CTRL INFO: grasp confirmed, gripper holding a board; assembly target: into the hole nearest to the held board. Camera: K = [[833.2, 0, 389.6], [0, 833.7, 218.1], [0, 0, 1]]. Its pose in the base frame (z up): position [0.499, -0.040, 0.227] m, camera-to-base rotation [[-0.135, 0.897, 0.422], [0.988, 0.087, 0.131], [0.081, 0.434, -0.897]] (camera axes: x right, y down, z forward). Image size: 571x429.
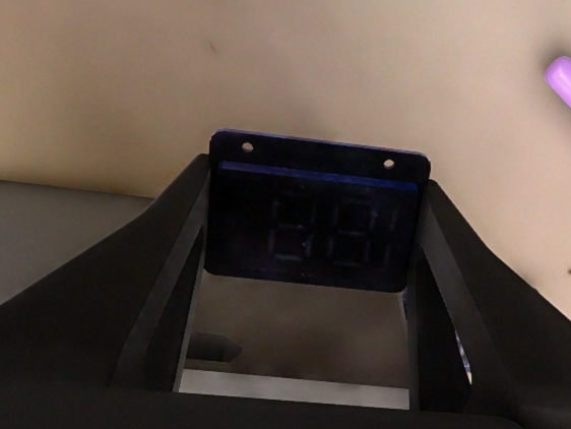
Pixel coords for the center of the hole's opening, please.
(135, 338)
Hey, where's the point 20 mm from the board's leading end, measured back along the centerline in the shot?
(316, 200)
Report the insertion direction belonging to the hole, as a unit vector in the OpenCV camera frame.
[-0.17, 0.89, 0.42]
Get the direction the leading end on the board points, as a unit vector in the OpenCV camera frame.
[-0.16, 0.87, 0.46]
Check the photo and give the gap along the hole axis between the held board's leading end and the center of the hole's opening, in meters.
0.0181 m
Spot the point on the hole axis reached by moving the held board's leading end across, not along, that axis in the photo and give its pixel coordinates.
(139, 266)
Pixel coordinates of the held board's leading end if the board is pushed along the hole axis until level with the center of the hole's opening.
(295, 352)
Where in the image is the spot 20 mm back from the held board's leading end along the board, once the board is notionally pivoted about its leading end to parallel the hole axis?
(317, 198)
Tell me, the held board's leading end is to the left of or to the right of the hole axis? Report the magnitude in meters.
Right, 0.0346 m
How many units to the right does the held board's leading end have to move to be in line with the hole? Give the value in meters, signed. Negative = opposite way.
-0.0346
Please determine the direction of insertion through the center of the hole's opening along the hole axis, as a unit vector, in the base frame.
[1.00, -0.04, 0.00]
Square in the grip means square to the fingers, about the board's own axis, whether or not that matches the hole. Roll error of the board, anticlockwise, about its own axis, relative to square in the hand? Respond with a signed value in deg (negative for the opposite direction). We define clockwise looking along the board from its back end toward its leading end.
-1
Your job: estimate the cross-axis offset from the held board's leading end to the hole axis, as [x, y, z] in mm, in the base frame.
[-1.2, -34.5, 0.6]
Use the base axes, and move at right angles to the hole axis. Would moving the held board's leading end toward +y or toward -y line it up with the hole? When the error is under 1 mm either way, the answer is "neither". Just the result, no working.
-y
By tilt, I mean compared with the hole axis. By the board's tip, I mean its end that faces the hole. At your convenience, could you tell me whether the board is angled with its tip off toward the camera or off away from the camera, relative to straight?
Away
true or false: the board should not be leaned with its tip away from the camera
true
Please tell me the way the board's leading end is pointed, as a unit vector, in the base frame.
[1.00, -0.02, -0.05]
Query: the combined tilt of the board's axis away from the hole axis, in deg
3°
